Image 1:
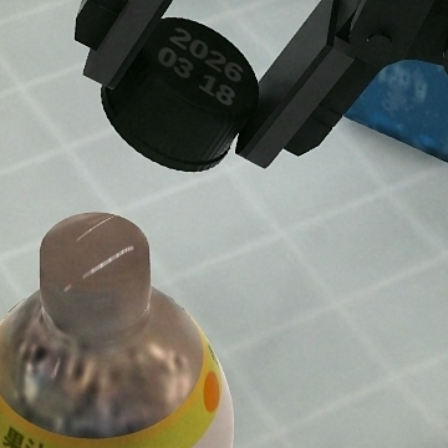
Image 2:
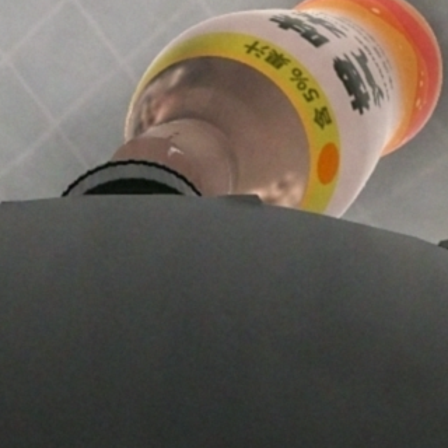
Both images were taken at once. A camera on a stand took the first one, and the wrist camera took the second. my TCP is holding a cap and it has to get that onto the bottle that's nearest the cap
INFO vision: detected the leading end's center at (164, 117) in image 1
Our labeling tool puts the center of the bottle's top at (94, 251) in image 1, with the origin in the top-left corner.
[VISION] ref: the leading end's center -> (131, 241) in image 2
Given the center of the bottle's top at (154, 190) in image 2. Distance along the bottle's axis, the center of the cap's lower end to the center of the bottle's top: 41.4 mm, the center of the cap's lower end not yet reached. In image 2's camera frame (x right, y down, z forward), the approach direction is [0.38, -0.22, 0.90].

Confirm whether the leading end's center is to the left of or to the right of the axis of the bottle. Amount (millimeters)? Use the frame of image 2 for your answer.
right, 15.3 mm

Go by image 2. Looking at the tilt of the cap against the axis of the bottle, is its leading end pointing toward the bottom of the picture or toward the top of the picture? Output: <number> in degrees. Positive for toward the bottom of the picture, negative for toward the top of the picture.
5.3

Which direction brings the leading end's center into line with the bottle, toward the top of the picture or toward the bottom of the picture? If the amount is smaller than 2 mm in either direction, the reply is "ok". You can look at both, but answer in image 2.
down

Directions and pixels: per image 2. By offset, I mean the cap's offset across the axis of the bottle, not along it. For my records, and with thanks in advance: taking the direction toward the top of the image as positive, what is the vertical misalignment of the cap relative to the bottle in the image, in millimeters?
+3.4 mm

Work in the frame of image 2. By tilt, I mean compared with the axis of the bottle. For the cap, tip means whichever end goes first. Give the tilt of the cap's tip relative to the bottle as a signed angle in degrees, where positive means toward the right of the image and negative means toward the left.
-26.8°

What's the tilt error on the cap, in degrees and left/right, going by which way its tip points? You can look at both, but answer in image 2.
26.8° left

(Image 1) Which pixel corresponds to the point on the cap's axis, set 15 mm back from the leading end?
(197, 70)

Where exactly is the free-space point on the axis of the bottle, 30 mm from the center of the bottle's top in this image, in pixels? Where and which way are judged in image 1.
(91, 156)

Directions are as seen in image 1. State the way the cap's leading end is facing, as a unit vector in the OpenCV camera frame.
[-0.51, 0.61, 0.61]

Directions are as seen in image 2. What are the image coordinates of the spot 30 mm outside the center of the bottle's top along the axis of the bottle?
(88, 230)

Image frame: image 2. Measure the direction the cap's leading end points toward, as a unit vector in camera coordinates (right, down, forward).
[-0.08, -0.14, 0.99]

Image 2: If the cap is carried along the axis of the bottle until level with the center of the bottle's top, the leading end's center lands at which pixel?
(218, 182)

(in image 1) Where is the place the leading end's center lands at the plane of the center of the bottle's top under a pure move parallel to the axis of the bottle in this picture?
(164, 250)
